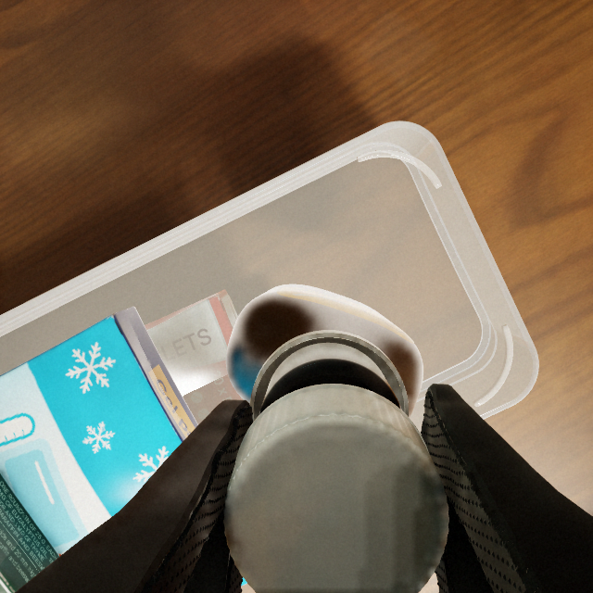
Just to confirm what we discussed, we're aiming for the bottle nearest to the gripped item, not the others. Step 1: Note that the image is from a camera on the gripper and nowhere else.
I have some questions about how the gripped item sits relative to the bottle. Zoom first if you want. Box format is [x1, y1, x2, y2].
[150, 223, 520, 593]
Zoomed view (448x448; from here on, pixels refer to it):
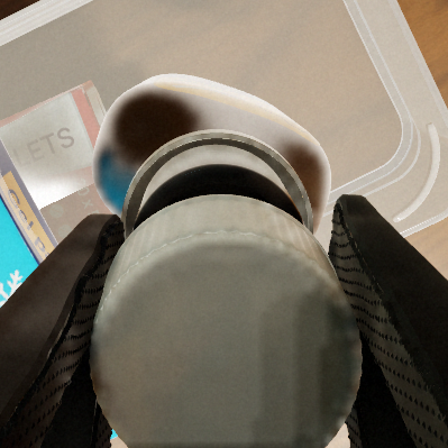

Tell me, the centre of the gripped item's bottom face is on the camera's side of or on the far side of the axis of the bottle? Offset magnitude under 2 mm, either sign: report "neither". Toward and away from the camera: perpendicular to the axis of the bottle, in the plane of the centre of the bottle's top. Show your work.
Leading end at (221, 310), bottle at (219, 252)
Gap along the axis ≈ 7.2 mm
Pushed straight on, it lands at (219, 289)
Its miss has a component of 36.9 px away from the camera
Scale that way ≈ 7.09 px/mm
Offset = 36.9 / 7.09 = 5.2 mm
So: Far side

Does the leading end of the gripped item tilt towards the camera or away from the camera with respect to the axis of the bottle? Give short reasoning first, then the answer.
Leading end at (221, 310)
10 mm back along its center line: (224, 348)
If it were straight, that would be at (224, 344)
The difference has a component of 3.7 px away from the camera
At about 8.55 px/mm, that's 3.7 / 8.55 = 0.4 mm
Its rear end leans asin(0.4 / 10) = 2° that way, so its leading end points towards the camera
So: Towards
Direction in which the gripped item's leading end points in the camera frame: [0.03, -0.12, 0.99]
